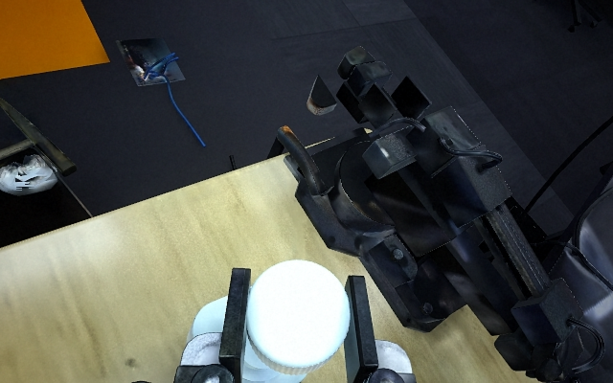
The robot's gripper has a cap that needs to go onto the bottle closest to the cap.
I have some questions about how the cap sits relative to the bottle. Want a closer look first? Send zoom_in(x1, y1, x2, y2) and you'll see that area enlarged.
zoom_in(190, 193, 380, 383)
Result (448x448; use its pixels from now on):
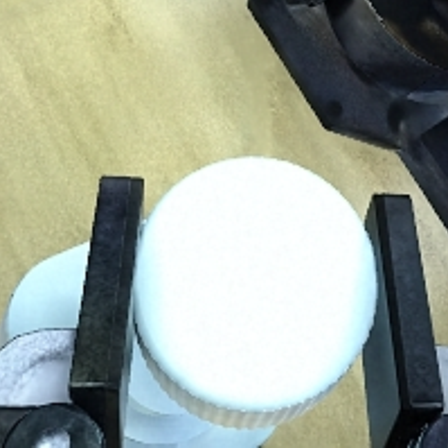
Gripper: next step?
Tilt the cap's back end 14 deg right and 5 deg down in the image, pivoting on its leading end. Shift the cap 4.9 mm left and 2.8 mm down in the image. Then guide it straight on.
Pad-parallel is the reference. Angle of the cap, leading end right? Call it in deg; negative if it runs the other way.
2
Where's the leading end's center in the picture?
(248,303)
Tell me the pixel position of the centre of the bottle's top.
(177,339)
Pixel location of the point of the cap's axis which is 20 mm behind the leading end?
(255,273)
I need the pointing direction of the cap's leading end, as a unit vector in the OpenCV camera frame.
[-0.08, 0.53, 0.84]
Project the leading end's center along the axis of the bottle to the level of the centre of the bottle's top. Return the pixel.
(201,326)
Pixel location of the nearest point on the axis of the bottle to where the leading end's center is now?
(221,318)
